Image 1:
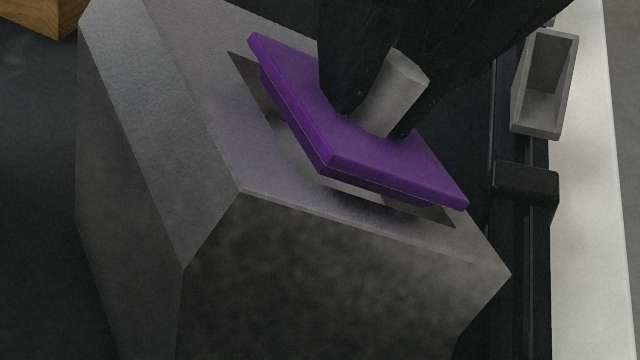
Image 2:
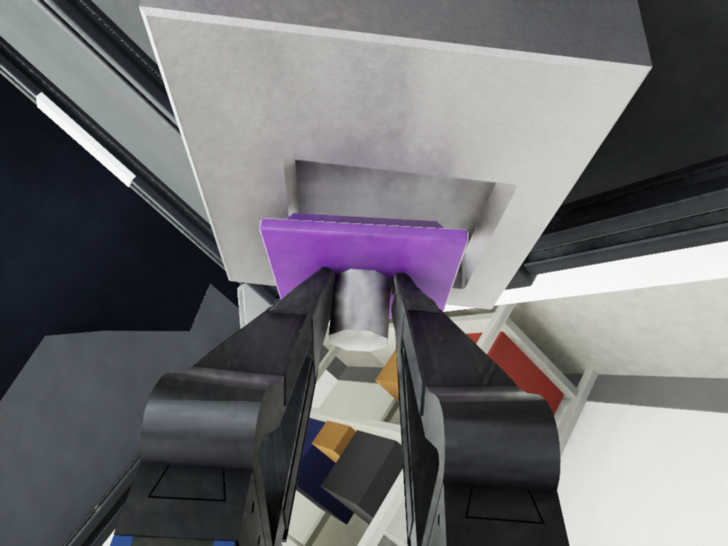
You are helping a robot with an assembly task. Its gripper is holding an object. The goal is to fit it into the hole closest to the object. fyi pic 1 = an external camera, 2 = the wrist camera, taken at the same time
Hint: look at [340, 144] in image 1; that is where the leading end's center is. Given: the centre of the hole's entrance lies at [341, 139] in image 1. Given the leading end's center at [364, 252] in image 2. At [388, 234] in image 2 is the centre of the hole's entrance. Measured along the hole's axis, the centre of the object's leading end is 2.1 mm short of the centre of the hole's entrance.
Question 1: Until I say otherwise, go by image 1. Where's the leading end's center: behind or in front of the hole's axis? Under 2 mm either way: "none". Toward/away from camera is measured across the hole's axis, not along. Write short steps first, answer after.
Image 1: leading end at [340, 144], hole at [341, 139]
Image 2: leading end at [364, 252], hole at [388, 234]
Let g be the gap along the axis, d the offset away from image 1's camera, and s the offset to the right in image 1
s ≈ 0.7 mm
In image 1 it looks -1.4 mm out along the axis: 0.94 g + 0.33 d = -1.4
In image 2 it looks -6.6 mm across the axis (right is positive): 0.71 d + 0.7 s = -6.6
Solving: g = 2.0 mm, d = -10.0 mm
Answer: in front

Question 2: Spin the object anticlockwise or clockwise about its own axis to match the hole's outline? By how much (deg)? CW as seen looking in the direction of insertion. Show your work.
Across its leading end, its midline runs from [310, 99] to [373, 194]
Matched to the hole, that would run from [313, 100] to [369, 193]
So it's rolled about 3° anticlockwise
Answer: clockwise, 3°

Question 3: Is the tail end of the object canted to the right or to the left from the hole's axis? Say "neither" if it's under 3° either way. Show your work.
Leading end at [340, 144]
20 mm back along its center line: [385, 87]
If it were straight, that would be at [383, 86]
The difference has a component of 2.4 px to the right
At about 3.87 px/mm, that's 2.4 / 3.87 = 0.6 mm
Its tail end leans asin(0.6 / 20) = 2° that way, so its leading end points to the left
Answer: neither
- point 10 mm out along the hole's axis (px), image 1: [361, 111]
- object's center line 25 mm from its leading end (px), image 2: [359, 331]
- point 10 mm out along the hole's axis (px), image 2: [386, 264]
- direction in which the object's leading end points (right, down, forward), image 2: [0.06, -0.89, 0.46]
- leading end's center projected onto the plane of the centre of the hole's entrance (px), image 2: [365, 246]
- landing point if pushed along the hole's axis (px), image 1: [335, 150]
